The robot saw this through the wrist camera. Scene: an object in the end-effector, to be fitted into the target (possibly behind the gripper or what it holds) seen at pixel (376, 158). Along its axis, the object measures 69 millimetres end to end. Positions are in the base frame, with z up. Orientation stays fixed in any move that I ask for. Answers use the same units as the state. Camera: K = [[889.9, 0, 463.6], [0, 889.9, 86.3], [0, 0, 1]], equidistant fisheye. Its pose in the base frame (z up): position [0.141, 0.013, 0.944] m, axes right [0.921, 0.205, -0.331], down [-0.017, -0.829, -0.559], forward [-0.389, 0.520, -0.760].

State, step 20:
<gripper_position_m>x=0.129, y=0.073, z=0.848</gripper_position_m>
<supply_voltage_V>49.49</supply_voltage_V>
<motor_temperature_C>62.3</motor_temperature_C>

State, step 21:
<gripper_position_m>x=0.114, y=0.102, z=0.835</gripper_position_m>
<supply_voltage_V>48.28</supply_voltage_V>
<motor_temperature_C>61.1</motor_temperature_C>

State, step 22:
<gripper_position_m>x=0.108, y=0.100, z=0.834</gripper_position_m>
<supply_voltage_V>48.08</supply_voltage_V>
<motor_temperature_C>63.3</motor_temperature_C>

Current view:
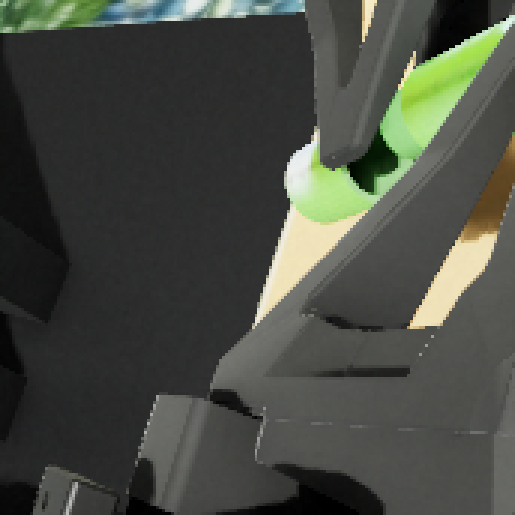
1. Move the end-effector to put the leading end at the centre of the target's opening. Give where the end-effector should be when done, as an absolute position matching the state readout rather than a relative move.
x=0.098, y=0.096, z=0.827
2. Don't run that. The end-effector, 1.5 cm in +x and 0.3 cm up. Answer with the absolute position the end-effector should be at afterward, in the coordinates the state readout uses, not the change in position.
x=0.123, y=0.100, z=0.837
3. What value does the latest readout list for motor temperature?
63.3 C
